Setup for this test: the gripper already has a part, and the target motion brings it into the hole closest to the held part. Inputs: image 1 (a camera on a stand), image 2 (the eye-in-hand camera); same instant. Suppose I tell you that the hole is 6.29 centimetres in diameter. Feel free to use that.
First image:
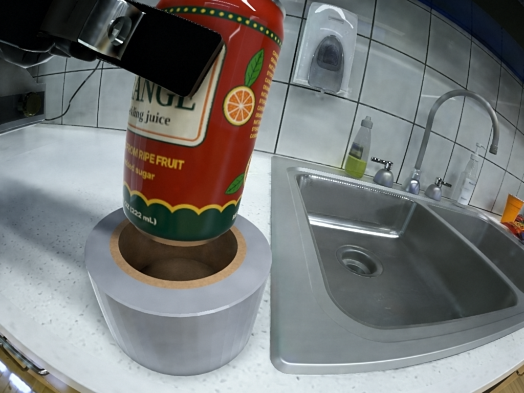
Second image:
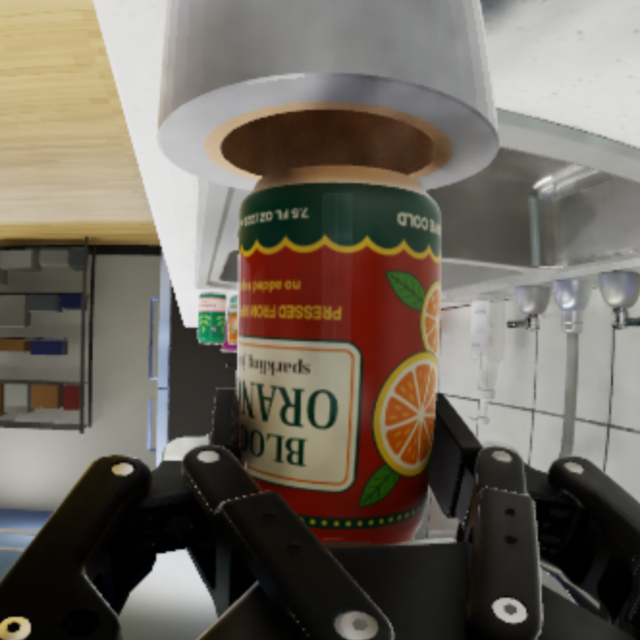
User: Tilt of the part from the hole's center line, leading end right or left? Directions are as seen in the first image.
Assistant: Left
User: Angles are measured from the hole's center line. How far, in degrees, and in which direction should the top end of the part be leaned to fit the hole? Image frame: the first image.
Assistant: 4° to the left
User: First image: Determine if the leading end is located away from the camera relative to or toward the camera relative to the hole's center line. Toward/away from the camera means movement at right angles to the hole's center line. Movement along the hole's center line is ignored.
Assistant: Away
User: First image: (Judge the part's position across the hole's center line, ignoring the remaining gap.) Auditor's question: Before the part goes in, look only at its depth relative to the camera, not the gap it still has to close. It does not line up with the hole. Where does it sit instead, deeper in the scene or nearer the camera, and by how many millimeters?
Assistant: Deeper in the scene, 3.2 mm
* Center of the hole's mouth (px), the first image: [178, 238]
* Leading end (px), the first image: [178, 218]
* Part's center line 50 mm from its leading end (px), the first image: [193, 119]
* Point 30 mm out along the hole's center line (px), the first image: [180, 184]
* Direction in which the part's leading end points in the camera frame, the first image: [-0.25, 0.90, 0.36]
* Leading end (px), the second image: [339, 185]
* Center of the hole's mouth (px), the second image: [328, 153]
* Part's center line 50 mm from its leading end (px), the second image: [337, 358]
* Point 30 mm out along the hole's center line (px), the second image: [328, 252]
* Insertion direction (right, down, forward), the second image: [0.03, -1.00, -0.06]
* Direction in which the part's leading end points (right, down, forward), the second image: [0.02, -0.99, -0.12]
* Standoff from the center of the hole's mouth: 10.0 mm
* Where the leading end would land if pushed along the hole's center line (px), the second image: [339, 153]
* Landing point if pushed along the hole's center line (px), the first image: [178, 234]
